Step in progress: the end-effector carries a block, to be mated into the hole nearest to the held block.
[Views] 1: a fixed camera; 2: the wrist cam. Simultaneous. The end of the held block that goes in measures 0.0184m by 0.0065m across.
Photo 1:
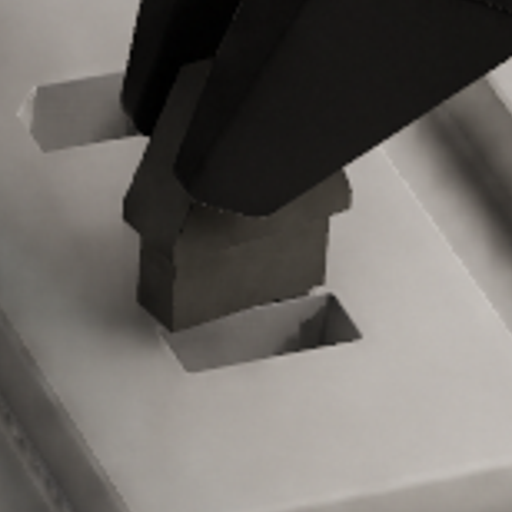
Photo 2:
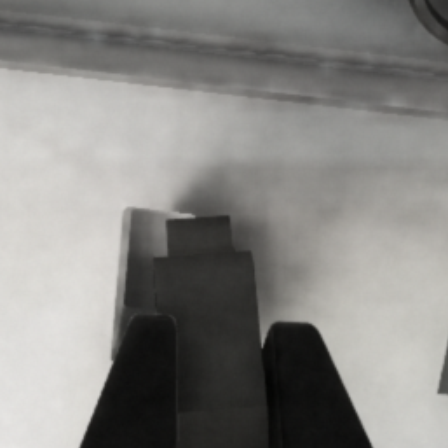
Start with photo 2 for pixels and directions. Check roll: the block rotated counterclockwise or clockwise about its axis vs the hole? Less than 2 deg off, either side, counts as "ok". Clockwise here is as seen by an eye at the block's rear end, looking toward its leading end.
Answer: counterclockwise

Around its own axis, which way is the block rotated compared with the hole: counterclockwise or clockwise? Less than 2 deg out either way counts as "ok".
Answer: counterclockwise

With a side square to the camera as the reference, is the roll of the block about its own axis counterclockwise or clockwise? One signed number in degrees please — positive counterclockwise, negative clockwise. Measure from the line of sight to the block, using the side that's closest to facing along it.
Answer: -2

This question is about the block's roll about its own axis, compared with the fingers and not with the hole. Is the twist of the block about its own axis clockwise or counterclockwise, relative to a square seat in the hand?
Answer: counterclockwise

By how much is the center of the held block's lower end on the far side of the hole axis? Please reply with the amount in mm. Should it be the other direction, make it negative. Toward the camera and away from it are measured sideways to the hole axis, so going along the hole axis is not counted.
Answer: -1.2

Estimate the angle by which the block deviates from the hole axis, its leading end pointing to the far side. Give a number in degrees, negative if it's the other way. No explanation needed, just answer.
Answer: 2

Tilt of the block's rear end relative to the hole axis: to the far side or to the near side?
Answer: near side

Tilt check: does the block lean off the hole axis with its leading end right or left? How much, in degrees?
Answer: 7 deg left
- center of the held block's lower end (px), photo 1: (231, 292)
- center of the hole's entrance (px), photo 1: (260, 331)
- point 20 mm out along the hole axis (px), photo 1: (287, 177)
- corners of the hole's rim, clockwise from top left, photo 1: (156, 325), (332, 291), (364, 338), (187, 373)
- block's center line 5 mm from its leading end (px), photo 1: (234, 251)
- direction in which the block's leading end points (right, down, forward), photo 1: [-0.09, 0.82, 0.57]
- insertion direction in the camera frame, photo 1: [-0.16, 0.75, 0.64]
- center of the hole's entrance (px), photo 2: (152, 291)
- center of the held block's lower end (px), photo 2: (201, 294)
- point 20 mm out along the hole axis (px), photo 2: (130, 410)
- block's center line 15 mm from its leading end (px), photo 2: (210, 380)
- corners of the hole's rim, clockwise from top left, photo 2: (123, 206), (196, 215), (179, 370), (110, 362)
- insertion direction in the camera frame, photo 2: [0.05, -0.42, 0.91]
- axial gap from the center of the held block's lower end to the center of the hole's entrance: 1.1 mm
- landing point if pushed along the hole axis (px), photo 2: (202, 288)
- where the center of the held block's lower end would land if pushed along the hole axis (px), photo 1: (229, 301)

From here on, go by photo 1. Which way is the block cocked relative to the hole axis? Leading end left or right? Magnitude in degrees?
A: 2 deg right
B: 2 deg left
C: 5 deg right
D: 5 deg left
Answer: C

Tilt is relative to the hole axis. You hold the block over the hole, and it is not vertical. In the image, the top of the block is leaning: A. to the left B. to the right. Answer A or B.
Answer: A
